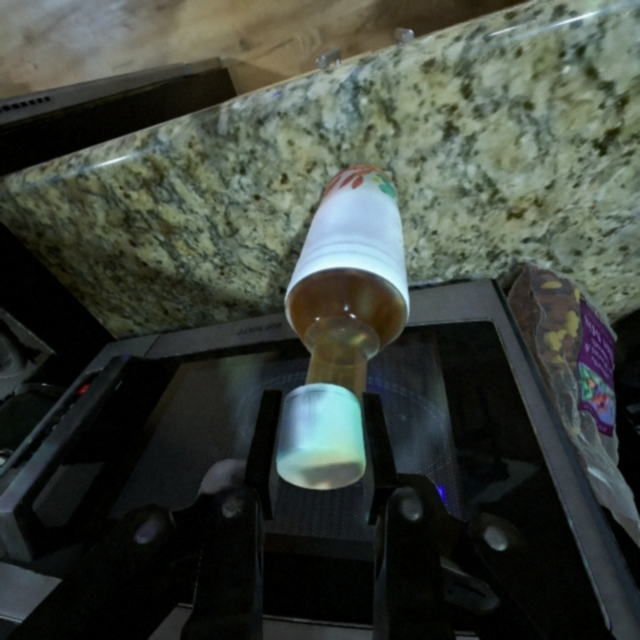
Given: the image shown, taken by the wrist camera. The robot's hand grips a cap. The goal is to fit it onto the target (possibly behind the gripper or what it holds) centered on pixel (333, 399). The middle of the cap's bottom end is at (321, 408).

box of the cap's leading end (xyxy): [282, 382, 360, 429]
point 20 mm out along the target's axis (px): (327, 448)
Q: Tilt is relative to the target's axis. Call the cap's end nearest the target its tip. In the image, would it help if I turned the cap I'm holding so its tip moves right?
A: Yes
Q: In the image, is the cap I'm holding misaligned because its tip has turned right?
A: No
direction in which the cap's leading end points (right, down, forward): [0.02, -0.64, 0.77]
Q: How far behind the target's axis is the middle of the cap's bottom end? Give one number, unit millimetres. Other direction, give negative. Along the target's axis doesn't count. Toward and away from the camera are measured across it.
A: 0
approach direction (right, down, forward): [0.14, -0.68, 0.72]
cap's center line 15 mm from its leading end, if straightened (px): (315, 445)
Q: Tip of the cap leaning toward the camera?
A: No
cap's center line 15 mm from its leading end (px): (320, 444)
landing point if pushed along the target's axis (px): (323, 397)
